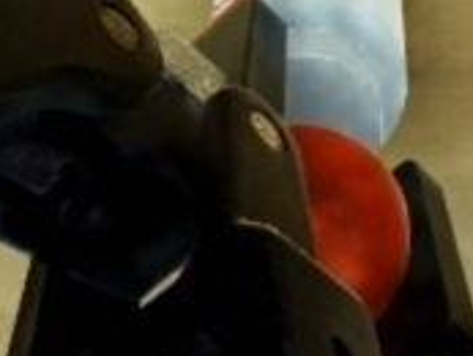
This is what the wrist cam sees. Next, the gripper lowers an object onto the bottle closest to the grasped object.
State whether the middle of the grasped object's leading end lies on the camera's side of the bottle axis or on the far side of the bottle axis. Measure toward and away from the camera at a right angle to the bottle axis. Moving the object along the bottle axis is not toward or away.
Far side

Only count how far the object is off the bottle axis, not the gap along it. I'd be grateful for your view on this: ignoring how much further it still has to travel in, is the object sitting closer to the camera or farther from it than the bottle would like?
farther

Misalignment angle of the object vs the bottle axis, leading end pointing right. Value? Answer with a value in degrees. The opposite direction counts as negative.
-1

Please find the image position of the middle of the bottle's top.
(303, 127)

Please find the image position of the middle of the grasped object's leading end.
(291, 224)

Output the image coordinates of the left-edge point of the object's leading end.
(174, 221)

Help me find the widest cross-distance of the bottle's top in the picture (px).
160 px

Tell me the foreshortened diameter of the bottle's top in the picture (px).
142 px

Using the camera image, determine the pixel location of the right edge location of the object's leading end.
(407, 228)

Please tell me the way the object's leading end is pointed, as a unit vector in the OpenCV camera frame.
[-0.02, -0.32, 0.95]

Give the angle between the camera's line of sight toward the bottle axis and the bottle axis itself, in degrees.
29°

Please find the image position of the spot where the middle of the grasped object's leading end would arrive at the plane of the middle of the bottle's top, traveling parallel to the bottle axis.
(294, 172)
